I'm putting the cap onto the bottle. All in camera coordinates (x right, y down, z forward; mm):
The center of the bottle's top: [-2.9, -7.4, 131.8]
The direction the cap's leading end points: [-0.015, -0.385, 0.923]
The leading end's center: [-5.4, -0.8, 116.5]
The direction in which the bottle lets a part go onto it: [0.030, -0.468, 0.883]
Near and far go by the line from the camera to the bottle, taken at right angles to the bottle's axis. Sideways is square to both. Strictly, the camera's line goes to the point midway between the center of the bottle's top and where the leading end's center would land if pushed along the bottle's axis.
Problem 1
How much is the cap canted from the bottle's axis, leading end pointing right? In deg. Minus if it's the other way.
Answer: -2
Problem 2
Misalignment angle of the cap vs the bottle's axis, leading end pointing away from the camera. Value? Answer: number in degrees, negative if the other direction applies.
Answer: 6
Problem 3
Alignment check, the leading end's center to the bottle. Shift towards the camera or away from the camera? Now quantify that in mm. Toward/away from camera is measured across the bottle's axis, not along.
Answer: 1 mm away
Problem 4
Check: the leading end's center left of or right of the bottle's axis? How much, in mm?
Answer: 2 mm left
